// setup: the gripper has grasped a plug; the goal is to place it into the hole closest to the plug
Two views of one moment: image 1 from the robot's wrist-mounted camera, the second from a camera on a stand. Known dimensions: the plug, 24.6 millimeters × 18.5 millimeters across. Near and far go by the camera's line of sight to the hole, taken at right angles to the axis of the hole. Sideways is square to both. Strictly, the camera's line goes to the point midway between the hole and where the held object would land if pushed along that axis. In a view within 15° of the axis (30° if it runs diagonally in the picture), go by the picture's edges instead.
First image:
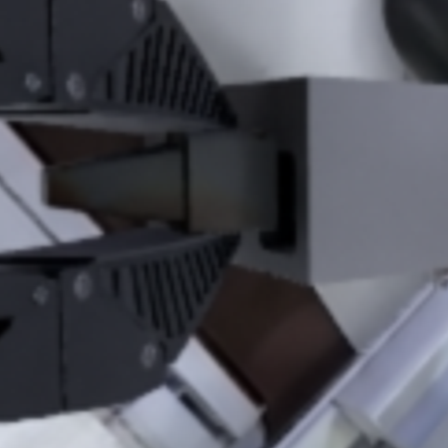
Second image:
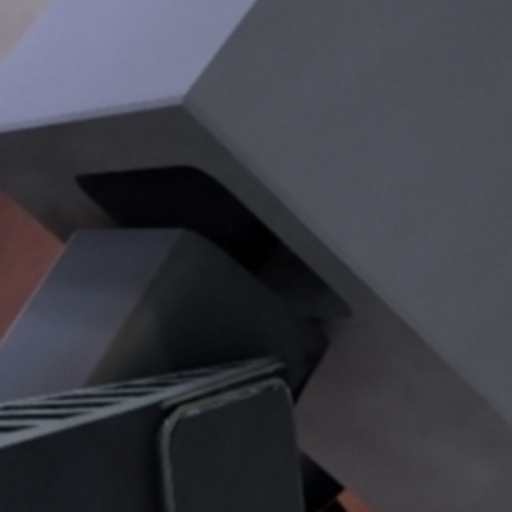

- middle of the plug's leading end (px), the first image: (262, 179)
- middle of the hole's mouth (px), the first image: (276, 202)
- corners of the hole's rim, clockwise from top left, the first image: (257, 150), (294, 151), (296, 257), (259, 248)
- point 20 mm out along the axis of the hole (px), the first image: (197, 206)
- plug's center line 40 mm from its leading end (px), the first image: (88, 185)
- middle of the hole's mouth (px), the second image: (209, 245)
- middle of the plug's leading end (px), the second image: (199, 287)
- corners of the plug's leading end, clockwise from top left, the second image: (65, 229), (195, 228), (342, 348), (203, 335)
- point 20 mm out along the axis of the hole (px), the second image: (78, 427)
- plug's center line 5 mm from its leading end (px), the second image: (172, 332)
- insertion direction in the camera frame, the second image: [0.51, -0.80, 0.32]
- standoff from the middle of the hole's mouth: 2 mm
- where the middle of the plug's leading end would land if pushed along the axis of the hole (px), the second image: (210, 272)
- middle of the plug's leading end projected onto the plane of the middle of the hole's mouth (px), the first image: (268, 179)

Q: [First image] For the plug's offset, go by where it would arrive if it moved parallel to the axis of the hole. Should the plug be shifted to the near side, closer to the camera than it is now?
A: Yes

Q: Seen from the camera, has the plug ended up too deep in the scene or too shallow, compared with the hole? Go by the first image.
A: Too deep

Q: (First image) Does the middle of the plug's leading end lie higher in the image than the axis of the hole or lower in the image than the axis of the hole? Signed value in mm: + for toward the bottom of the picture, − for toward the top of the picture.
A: -6

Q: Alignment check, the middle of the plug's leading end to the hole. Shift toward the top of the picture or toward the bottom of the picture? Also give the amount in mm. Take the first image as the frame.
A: down, 6 mm

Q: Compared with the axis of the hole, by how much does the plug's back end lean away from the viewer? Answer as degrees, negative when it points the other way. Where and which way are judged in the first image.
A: 4

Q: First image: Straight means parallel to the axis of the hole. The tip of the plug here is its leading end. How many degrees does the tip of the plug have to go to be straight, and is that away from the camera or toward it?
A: 4°, away from the camera

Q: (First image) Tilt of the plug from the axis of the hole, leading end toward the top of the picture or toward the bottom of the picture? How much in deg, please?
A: 0°

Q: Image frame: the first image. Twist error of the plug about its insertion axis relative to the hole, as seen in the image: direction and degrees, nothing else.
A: clockwise 2°

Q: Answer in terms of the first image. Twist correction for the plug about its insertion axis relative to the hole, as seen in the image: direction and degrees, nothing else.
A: counterclockwise 2°

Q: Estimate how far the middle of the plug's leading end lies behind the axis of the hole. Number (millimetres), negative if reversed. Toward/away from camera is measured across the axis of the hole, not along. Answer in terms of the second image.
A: 7
